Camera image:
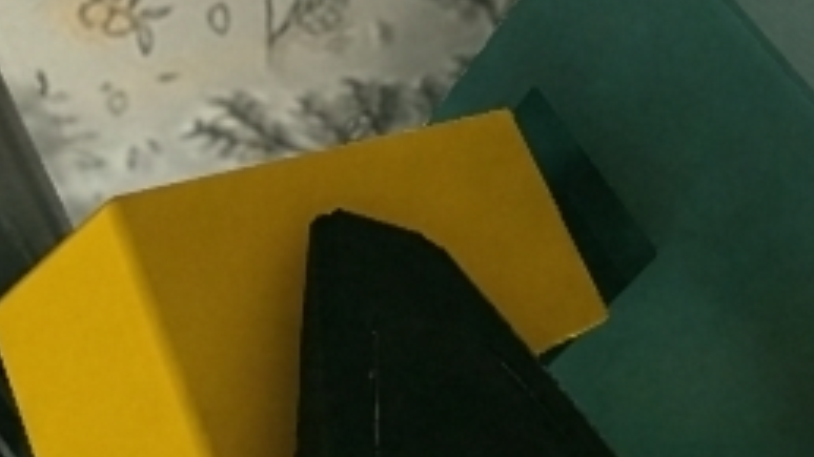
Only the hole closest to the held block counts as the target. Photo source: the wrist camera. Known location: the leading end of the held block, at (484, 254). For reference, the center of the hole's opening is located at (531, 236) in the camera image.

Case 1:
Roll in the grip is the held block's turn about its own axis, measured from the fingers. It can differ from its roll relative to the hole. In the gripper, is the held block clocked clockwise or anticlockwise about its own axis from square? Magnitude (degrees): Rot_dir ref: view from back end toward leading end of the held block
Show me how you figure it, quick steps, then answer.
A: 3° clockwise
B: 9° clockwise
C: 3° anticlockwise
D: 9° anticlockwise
Across its leading end, its midline runs from (439, 157) to (531, 357)
Square in the fingers, that would run from (435, 159) to (535, 355)
So it's rolled about 3° clockwise
Answer: A

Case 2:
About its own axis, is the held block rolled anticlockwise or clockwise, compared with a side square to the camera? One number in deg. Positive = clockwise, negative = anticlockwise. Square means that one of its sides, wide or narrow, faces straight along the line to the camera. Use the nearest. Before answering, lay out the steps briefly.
Across its leading end, its midline runs from (439, 157) to (531, 357)
Square to the camera, that would run from (448, 151) to (520, 360)
So it's rolled about 8° anticlockwise
Answer: -8

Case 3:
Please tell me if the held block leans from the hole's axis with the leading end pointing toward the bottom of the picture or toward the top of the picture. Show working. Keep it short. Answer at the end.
Leading end at (484, 254)
50 mm back along its center line: (89, 393)
If it were straight, that would be at (76, 347)
The difference has a component of 47.5 px toward the bottom of the picture
At about 12.26 px/mm, that's 47.5 / 12.26 = 3.9 mm
Its back end leans asin(3.9 / 50) = 4° that way, so its leading end points toward the top of the picture
Answer: up

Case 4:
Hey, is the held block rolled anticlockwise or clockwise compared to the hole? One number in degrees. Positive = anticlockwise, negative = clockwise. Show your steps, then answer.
Across its leading end, its midline runs from (439, 157) to (531, 357)
Matched to the hole, that would run from (424, 171) to (548, 344)
So it's rolled about 15° clockwise
Answer: -15

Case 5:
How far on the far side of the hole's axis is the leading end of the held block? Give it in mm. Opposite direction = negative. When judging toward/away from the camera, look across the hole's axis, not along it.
-4.4

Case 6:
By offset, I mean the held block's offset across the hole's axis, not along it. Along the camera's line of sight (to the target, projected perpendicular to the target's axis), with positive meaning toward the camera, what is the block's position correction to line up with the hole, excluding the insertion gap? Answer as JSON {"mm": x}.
{"mm": -4.4}

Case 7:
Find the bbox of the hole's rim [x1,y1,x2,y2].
[423, 83, 659, 387]

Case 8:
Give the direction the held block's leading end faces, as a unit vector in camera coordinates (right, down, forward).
[0.67, -0.10, 0.73]

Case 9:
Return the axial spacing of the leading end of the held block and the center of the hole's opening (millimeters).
13.3

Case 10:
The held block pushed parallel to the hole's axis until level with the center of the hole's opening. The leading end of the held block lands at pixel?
(559, 237)

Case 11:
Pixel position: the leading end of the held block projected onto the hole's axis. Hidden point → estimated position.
(455, 253)

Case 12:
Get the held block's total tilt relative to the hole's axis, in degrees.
4
